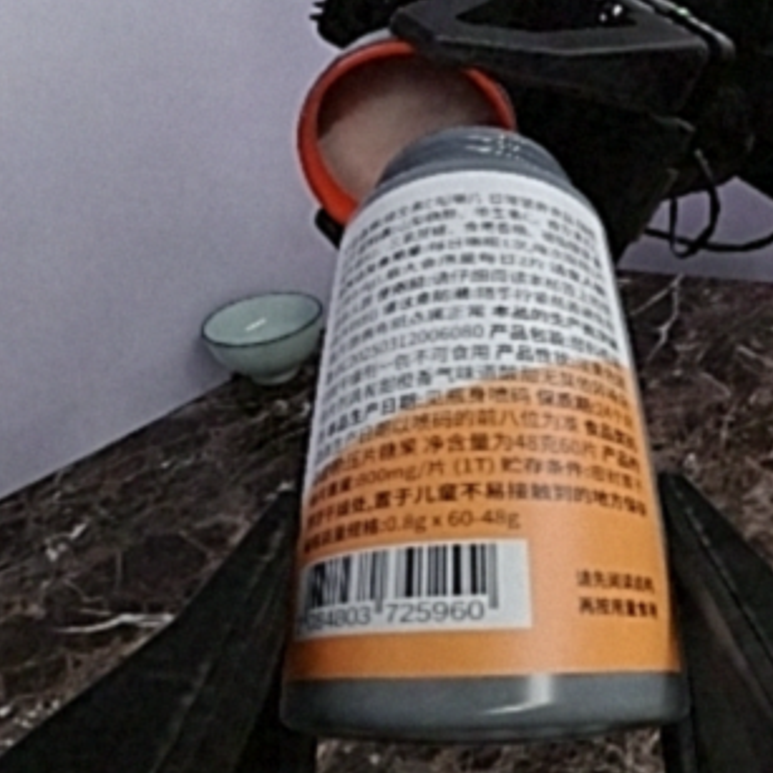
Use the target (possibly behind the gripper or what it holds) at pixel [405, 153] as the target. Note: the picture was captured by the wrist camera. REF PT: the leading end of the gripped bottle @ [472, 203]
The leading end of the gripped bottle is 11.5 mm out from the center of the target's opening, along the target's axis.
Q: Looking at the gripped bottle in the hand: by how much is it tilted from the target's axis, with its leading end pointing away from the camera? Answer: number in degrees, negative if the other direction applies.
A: -15
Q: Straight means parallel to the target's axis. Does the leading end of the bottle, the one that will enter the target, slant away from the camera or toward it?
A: toward
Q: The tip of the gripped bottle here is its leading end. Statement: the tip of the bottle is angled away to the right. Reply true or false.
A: false
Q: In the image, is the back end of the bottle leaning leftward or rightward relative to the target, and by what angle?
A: Rightward, 2°
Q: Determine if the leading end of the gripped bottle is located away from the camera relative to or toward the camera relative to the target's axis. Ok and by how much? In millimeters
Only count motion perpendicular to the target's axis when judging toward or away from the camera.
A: Away, 5.7 mm
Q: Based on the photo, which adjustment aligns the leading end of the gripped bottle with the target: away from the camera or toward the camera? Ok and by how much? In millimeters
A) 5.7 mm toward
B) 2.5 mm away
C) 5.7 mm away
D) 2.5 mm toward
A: A
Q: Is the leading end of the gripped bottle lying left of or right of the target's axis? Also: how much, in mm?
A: Right, 15.7 mm
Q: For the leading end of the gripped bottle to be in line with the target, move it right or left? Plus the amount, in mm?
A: Left, 15.7 mm
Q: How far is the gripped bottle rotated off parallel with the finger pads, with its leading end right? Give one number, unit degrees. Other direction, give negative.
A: 0
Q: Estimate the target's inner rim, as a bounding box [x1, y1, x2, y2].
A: [305, 53, 508, 241]
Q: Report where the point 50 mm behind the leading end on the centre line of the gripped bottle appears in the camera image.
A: [478, 406]
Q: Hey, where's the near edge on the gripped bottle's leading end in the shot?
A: [483, 124]
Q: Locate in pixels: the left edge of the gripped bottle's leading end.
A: [374, 198]
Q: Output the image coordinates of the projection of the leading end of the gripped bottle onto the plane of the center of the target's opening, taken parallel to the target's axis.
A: [471, 181]
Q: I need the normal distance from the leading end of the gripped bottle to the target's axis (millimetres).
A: 16.7 mm
